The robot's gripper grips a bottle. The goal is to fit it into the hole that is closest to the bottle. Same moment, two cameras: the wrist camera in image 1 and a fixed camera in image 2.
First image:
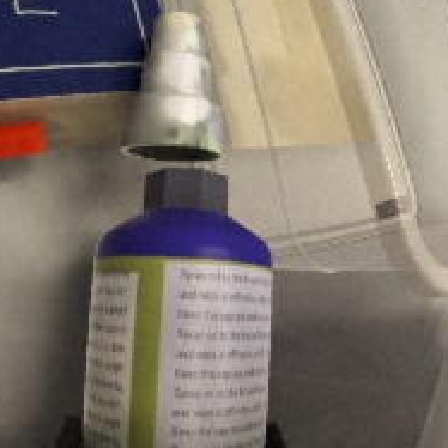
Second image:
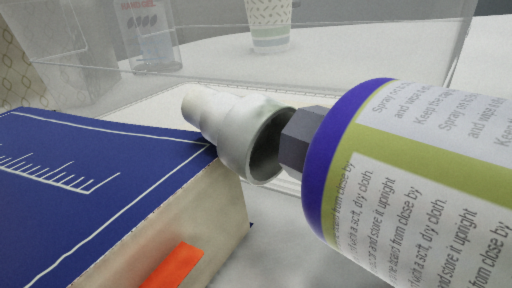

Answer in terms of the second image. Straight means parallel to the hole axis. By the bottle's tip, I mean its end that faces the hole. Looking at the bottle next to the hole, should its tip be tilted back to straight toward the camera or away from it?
Its tip should be tilted back toward the camera.
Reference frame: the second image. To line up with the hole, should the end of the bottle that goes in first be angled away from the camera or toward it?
toward
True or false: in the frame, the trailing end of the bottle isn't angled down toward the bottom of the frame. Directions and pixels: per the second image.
True
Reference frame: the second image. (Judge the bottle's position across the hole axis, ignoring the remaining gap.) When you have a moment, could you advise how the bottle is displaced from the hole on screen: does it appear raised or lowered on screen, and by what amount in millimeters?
Raised, 6.5 mm
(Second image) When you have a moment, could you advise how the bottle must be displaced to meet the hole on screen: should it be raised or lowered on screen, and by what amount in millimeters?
Lowered, 6.5 mm
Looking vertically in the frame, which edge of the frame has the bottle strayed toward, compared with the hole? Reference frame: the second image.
The top edge
